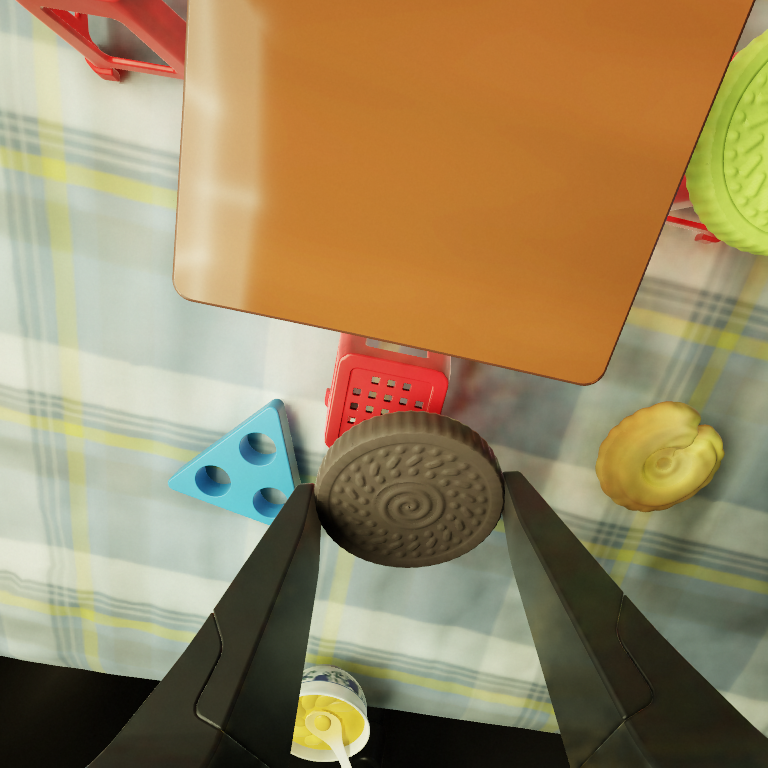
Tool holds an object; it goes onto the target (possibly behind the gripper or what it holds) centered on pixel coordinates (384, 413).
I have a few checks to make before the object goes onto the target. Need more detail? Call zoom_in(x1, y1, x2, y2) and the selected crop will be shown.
zoom_in(160, 320, 540, 700)
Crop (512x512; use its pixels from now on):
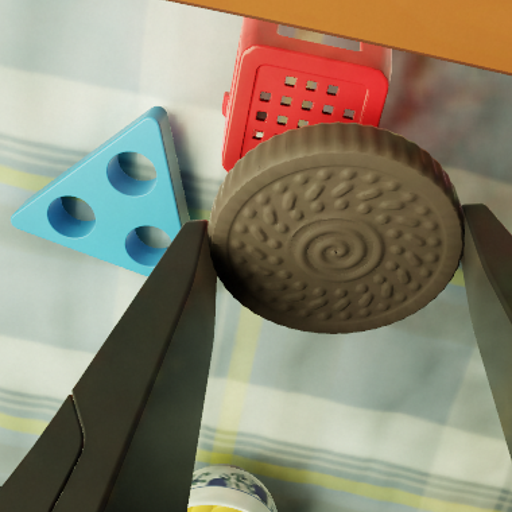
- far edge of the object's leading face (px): [331, 303]
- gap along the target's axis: 6.5 mm
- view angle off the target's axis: 23 degrees

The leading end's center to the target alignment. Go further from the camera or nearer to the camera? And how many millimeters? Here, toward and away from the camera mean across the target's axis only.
nearer, 16.3 mm

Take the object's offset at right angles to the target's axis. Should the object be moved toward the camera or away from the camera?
toward the camera
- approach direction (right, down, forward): [0.03, -0.33, 0.94]
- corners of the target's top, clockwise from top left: [241, 38], [395, 71], [359, 205], [216, 176]
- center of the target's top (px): [302, 125]
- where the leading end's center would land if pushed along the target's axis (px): [333, 202]

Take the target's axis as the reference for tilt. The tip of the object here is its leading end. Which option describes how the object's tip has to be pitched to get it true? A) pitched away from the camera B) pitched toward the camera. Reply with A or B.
A

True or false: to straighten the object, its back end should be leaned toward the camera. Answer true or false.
true
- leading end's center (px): [334, 219]

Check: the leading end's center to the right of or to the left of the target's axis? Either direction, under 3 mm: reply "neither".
right

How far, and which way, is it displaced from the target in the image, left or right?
6.2 mm right
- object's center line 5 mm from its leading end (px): [335, 239]
